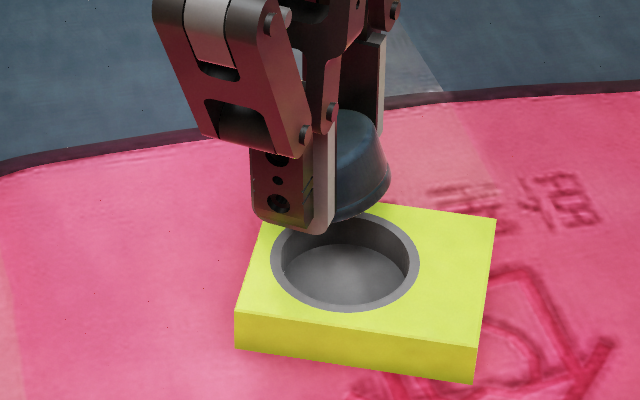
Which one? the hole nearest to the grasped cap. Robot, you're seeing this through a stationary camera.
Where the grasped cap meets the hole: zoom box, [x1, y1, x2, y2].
[200, 70, 470, 340]
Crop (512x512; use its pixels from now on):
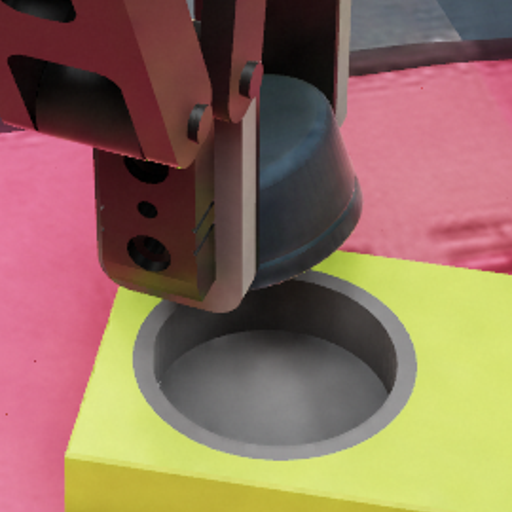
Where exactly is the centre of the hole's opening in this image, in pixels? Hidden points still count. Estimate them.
[274, 359]
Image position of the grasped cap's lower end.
[260, 227]
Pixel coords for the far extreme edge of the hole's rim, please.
[278, 277]
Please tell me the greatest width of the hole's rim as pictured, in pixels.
245 px
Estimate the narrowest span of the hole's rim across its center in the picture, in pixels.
167 px
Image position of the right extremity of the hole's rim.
[397, 365]
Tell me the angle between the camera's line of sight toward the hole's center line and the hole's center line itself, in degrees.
47°
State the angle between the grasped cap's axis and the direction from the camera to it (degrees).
57°
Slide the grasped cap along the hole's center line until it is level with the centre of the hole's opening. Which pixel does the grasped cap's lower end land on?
[257, 279]
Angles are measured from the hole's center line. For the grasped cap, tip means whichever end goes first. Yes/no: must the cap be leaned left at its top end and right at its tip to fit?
no
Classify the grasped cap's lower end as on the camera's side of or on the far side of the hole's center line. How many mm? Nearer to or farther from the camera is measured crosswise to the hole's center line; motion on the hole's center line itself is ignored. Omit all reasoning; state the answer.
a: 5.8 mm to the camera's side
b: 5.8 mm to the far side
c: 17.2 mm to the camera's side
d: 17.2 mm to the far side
d
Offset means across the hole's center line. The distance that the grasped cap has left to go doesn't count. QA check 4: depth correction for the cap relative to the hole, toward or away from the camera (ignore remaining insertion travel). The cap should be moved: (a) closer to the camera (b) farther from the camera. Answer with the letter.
a
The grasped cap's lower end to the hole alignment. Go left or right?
Right
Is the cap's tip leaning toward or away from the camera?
It's leaning toward the camera.
